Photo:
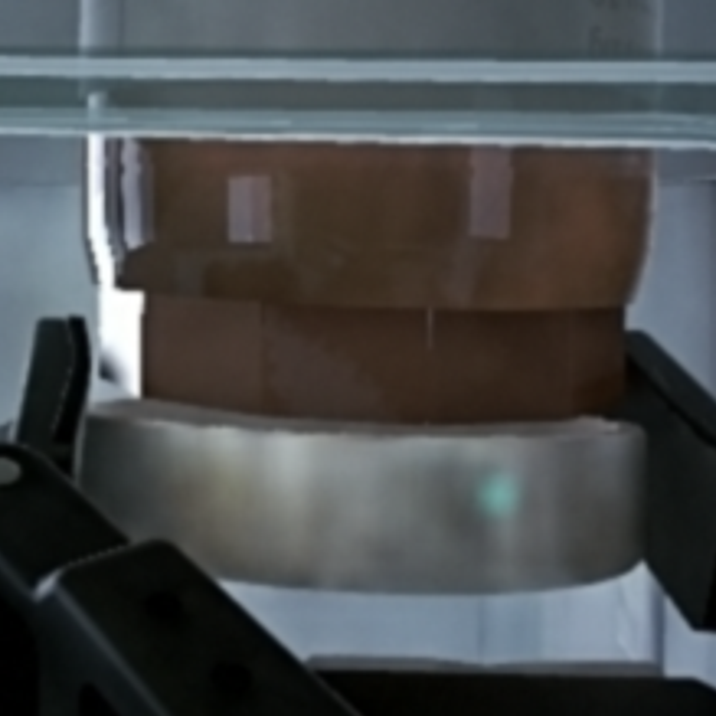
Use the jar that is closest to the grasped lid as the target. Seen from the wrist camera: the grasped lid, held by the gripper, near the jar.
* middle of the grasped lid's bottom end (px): (343, 412)
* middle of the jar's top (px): (350, 381)
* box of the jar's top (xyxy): [103, 352, 618, 425]
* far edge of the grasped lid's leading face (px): (344, 397)
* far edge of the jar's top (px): (350, 354)
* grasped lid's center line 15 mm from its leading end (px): (342, 527)
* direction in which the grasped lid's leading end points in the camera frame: [0.03, -0.99, 0.12]
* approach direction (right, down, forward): [0.02, -1.00, 0.03]
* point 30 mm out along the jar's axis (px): (346, 608)
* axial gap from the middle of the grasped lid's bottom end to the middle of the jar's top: 0.004 m
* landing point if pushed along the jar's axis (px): (343, 380)
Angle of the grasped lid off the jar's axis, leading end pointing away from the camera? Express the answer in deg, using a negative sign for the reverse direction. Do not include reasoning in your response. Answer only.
5
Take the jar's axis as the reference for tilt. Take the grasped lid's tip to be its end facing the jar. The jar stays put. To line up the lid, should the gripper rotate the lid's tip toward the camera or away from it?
Rotate the tip 5° toward the camera.
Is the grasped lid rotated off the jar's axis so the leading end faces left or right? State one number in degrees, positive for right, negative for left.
-1
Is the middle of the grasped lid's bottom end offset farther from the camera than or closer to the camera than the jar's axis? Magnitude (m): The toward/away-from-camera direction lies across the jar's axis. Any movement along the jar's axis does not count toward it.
Hard to tell from this view: somewhere between 0.002 m closer and 0.012 m farther. A closer look or another angle would help.
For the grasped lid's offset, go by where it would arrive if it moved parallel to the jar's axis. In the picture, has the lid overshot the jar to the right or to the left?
It has overshot to the left.
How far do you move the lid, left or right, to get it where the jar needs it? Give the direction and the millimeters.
1 mm right
